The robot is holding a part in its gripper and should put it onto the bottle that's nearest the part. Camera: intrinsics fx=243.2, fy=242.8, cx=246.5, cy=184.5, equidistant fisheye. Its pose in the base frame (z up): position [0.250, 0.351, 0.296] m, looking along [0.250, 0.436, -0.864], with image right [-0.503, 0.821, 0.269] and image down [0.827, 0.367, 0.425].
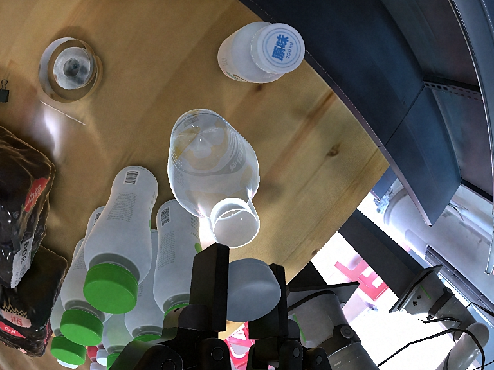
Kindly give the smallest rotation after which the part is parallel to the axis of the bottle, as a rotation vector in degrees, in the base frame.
[0, 2, 0]

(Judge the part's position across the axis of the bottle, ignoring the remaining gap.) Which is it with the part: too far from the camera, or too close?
Too far from the camera, 18 mm.

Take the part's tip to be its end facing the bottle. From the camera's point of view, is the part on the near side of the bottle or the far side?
The far side.

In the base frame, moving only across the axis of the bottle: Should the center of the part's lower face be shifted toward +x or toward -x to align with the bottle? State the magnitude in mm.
-x, 17 mm

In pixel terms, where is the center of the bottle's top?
(235, 228)

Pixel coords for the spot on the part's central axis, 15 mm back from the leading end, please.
(251, 304)

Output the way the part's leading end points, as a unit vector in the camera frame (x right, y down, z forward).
[-0.29, -0.39, 0.87]

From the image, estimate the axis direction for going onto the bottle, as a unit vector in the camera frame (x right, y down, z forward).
[-0.27, -0.43, 0.86]

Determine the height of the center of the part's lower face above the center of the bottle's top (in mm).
17 mm

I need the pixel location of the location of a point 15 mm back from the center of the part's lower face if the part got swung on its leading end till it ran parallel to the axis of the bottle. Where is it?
(250, 305)

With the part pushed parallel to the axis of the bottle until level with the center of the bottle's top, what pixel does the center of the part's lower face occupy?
(233, 258)
